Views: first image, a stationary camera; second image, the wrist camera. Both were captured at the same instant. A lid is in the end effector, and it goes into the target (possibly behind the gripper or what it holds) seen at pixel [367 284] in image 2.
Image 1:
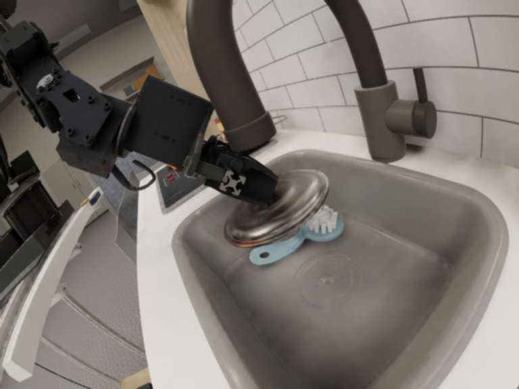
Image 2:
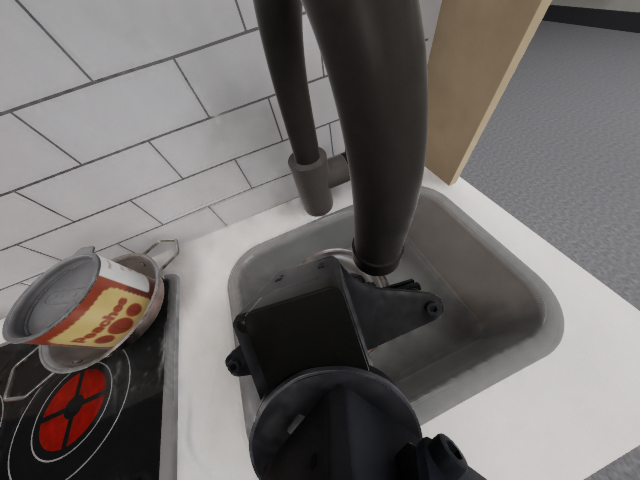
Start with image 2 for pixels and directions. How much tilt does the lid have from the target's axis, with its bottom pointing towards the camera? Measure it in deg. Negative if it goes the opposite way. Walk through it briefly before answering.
Bottom at [334, 299]
10 mm back along its center line: [332, 296]
If it were straight, that would be at [333, 295]
The difference has a component of 1.3 px closer to the camera
At about 1.27 px/mm, that's 1.3 / 1.27 = 1.0 mm
Its top leans asin(1.0 / 10) = 6° that way, so its bottom points farther from the camera
Answer: -6

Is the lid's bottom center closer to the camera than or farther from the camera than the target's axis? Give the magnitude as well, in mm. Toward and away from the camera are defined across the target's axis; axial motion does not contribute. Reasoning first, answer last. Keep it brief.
Image 2: bottom at [334, 299], target at [367, 284]
Image 1: bottom at [274, 204], target at [303, 224]
Let g be the gap along the axis, d the offset away from image 2's camera, and s the offset to the right in image 2
s ≈ -28.5 mm
In image 2 it looks -16.2 mm out along the axis: 0.35 g + 0.91 d + 0.21 s = -16.2
In image 1 it looks 22.3 mm out along the axis: 0.77 g + 0.04 d - 0.63 s = 22.3
Solving: g = 6.4 mm, d = -13.7 mm
Answer: closer, 13.7 mm

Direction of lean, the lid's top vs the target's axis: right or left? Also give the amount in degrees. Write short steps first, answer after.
Bottom at [334, 299]
10 mm back along its center line: [332, 296]
If it were straight, that would be at [333, 295]
The difference has a component of 1.1 px left
At about 1.27 px/mm, that's 1.1 / 1.27 = 0.9 mm
Its top leans asin(0.9 / 10) = 5° that way, so its bottom points right
Answer: left, 5 degrees
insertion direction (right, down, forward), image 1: [0.39, 0.79, 0.47]
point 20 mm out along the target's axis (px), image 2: [368, 275]
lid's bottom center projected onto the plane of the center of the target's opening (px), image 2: [335, 301]
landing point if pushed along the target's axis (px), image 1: [276, 210]
